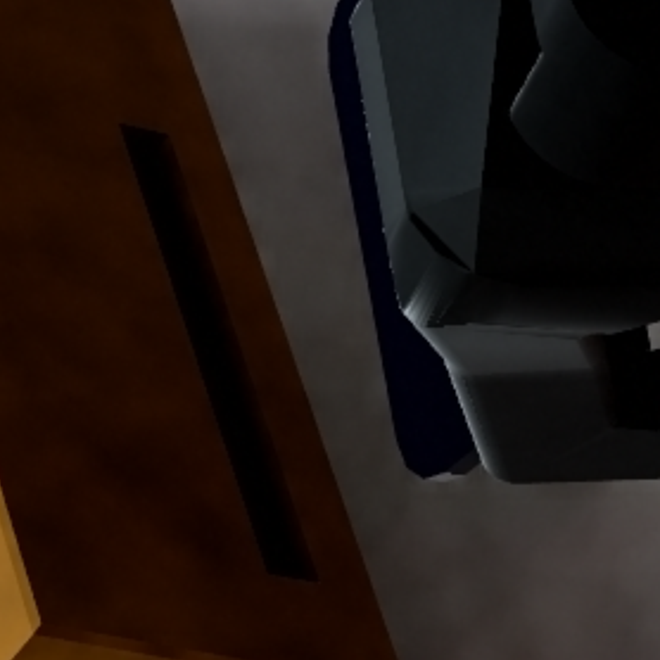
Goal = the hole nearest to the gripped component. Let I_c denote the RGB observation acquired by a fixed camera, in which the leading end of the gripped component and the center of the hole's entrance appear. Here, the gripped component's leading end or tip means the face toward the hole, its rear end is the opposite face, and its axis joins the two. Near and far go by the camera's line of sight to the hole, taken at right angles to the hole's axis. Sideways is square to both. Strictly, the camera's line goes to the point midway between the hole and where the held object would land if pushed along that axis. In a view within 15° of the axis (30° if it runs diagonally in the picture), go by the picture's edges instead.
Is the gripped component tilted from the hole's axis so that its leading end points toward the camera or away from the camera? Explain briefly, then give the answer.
If it were straight, the gripped component would be seen about 57° from end-on
It's seen about 43° from end-on
Its rear end leans 57 - 43 = 14° toward the camera, so its leading end points away from the camera
Answer: away
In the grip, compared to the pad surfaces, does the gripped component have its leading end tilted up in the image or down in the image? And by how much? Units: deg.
Can't tell exactly from this view: probably between 4° up and 41° down. I'd look again from closer, or from another side.
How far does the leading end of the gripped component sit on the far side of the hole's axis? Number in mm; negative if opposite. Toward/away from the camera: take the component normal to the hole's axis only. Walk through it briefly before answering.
Leading end at x=372, y=253, hole at x=216, y=347
Gap along the axis ≈ 10.9 mm
Pushed straight in, it lands at x=293, y=346
Its miss has a component of 49.4 px away from the camera
Scale that way ≈ 7.64 px/mm
Offset = 49.4 / 7.64 = 6.5 mm
Answer: 6.5
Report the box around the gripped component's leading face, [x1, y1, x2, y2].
[321, 31, 424, 483]
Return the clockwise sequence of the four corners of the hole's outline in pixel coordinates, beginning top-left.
x=119, y=123, x=169, y=134, x=320, y=583, x=267, y=573
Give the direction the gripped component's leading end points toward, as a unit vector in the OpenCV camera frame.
[-0.44, 0.44, 0.78]
